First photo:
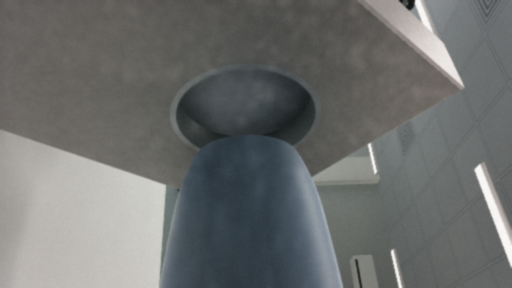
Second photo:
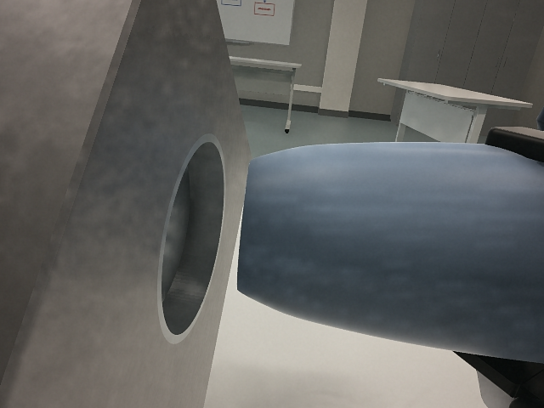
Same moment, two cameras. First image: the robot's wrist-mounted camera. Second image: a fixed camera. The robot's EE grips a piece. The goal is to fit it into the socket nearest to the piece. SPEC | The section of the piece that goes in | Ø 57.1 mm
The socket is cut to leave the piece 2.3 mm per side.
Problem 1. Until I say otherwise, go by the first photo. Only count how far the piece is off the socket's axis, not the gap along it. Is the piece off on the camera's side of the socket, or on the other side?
the other side
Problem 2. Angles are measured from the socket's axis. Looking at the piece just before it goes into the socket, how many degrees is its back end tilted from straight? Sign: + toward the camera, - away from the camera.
-7.3°
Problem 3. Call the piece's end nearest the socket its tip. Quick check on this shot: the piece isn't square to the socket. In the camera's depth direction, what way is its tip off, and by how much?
Toward the camera, 7.3°
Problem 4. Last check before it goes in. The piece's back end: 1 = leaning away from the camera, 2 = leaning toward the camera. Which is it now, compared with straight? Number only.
1
